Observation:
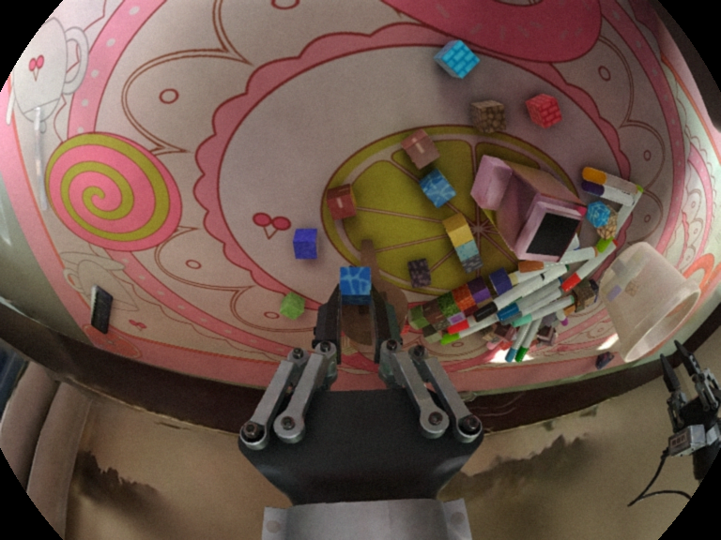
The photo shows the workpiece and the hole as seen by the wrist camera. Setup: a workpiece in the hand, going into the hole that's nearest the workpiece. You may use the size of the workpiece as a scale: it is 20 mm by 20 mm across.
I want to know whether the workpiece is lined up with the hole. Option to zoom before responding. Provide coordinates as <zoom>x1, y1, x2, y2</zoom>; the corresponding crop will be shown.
<zoom>330, 250, 430, 350</zoom>
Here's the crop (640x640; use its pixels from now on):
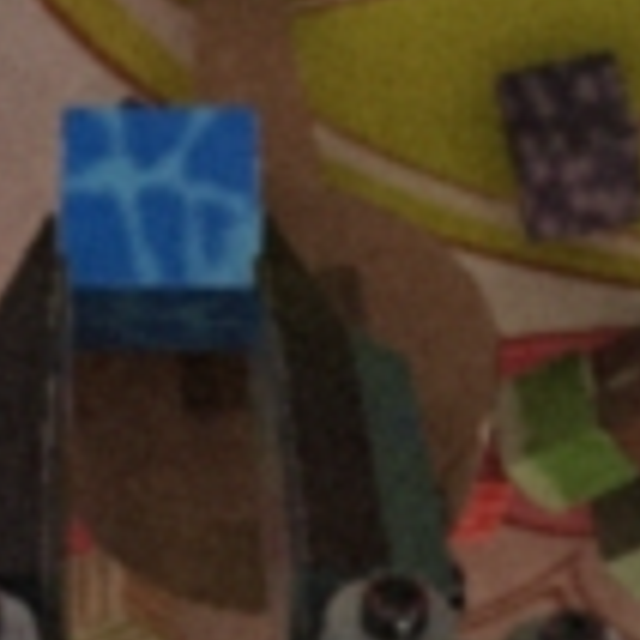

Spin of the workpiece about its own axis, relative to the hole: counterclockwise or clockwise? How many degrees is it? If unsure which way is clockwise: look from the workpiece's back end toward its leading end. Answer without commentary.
clockwise, 1°

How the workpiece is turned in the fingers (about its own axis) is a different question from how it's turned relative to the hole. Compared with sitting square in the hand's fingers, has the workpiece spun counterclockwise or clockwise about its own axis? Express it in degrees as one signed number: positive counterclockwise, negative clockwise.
-1

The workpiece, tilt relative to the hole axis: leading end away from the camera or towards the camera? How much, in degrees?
away, 21°

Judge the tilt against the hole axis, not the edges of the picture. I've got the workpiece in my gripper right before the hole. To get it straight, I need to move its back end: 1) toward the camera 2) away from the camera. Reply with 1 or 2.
2

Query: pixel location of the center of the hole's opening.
[273, 337]

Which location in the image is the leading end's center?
[156, 266]

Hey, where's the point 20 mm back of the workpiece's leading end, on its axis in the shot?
[160, 193]

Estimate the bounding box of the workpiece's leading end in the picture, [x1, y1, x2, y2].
[63, 182, 249, 353]

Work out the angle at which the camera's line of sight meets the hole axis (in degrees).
41°

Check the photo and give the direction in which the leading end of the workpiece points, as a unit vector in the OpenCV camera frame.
[-0.04, 0.43, 0.90]

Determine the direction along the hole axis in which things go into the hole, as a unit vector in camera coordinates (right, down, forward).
[-0.03, 0.73, 0.68]

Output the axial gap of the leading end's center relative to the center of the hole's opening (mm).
10 mm

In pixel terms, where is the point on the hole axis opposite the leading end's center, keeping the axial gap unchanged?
[279, 280]

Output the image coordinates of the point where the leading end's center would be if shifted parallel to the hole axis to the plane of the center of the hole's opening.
[155, 323]

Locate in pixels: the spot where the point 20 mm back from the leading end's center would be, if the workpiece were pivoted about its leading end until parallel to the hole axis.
[158, 133]
